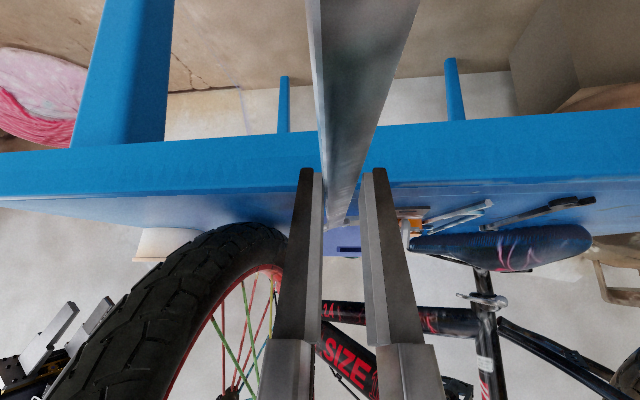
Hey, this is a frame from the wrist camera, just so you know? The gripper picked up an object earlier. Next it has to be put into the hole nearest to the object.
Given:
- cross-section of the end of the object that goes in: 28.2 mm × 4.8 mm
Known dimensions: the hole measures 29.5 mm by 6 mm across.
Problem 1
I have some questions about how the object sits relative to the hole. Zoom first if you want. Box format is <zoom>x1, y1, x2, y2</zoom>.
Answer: <zoom>290, 180, 400, 290</zoom>
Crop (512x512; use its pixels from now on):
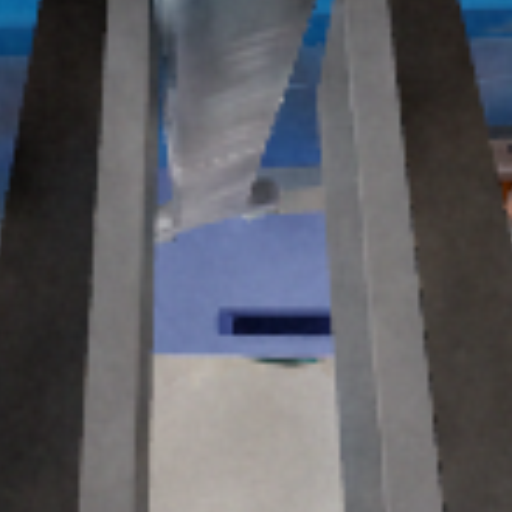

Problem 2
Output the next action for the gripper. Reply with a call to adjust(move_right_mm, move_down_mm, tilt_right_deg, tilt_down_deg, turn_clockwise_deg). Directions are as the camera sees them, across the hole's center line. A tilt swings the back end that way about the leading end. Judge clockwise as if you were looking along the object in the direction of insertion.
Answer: adjust(11.4, 18.2, -8, -1, 16)

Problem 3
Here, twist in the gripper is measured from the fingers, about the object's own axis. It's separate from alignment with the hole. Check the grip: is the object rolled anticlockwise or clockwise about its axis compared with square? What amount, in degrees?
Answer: 16° anticlockwise
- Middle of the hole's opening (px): (280, 322)
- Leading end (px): (207, 219)
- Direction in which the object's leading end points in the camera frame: [0.04, 0.22, 0.98]
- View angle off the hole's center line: 4°

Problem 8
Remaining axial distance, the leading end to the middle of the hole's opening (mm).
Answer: Can't tell exactly when looking along the axis: probably 34 to 62 mm. A side view would settle it.
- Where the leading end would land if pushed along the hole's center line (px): (229, 243)
